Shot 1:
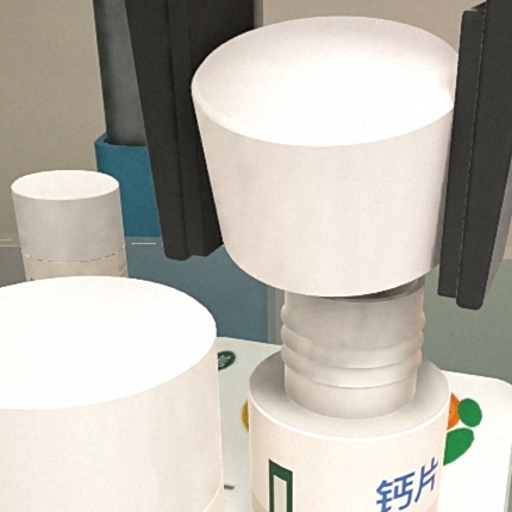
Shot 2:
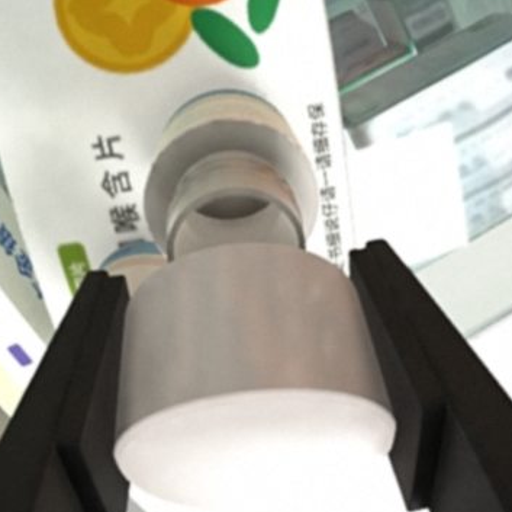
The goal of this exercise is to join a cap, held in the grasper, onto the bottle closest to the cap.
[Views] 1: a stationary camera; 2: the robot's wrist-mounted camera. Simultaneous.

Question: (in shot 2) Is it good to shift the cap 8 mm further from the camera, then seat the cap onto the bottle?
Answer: No. That move goes the wrong way. Swing the cap's back end 18° nearer to the camera, pivoting on its leading end. Move the cap 8 mm nearer to the camera. Then slide it straight on.
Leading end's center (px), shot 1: (342, 220)
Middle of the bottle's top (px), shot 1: (355, 273)
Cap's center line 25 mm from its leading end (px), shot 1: (331, 79)
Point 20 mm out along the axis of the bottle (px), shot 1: (360, 166)
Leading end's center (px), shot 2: (243, 326)
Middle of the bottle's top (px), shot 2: (236, 252)
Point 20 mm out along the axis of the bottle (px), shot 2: (242, 310)
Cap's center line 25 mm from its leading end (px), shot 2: (256, 456)
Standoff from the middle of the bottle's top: 13 mm
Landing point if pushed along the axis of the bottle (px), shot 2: (239, 290)
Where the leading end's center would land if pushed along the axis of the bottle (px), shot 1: (340, 289)
